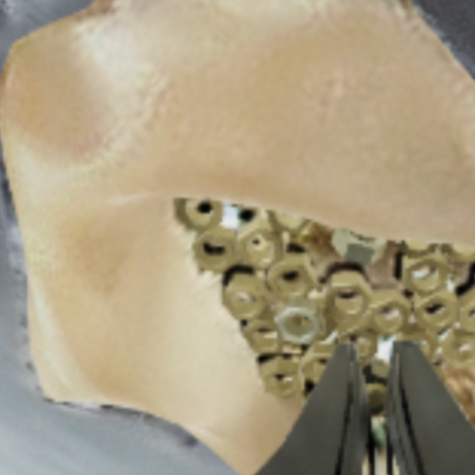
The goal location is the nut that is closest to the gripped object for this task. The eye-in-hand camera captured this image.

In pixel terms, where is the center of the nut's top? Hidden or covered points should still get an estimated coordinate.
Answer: (357, 345)
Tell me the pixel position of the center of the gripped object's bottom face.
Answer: (373, 384)
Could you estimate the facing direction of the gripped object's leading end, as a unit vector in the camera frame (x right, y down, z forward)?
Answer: [-0.03, -0.28, 0.96]
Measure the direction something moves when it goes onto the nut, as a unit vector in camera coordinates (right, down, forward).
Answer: [-0.03, -0.44, 0.90]
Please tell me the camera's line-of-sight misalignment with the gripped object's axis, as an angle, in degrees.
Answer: 32°
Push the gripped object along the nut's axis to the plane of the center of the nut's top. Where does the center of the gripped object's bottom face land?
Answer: (372, 345)
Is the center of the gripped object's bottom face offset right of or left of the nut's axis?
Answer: right
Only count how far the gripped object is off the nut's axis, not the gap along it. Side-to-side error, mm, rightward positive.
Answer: 2.7 mm
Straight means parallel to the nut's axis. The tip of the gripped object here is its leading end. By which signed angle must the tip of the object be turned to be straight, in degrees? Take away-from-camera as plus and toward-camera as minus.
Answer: -10°
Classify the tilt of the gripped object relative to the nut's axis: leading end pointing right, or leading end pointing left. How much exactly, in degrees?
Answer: 0°
